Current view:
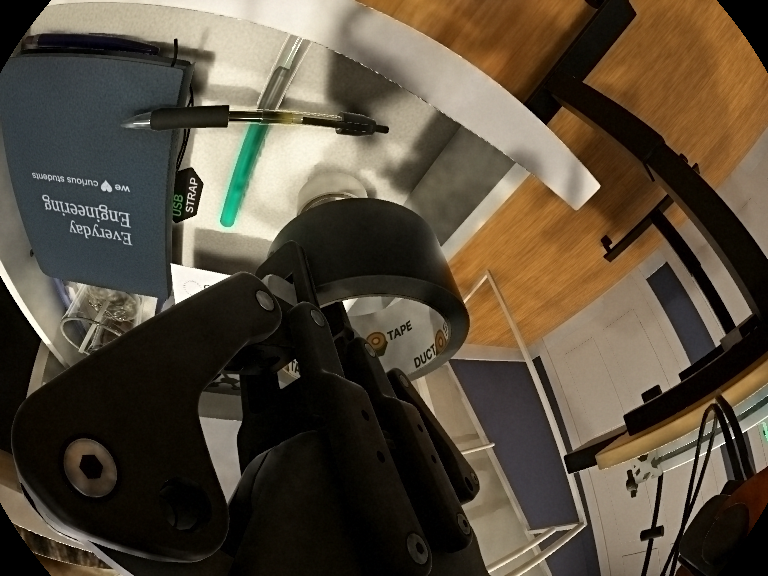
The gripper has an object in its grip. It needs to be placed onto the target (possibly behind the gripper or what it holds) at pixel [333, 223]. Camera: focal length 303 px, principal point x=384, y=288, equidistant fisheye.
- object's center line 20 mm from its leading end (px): x=357, y=302
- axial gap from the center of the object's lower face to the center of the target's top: 41 mm

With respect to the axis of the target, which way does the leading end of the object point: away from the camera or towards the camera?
away

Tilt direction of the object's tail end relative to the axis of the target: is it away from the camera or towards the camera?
towards

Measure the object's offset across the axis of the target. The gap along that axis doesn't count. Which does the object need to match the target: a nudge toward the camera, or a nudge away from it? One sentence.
It needs a nudge toward the camera.

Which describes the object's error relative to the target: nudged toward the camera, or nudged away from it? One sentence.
It's nudged away from the camera.
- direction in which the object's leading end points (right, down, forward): [-0.15, -0.75, 0.64]
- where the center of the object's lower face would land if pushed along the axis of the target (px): x=347, y=224
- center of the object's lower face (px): x=354, y=273
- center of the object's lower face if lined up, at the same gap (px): x=337, y=272

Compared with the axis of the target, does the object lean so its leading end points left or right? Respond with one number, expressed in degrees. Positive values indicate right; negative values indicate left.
1.1
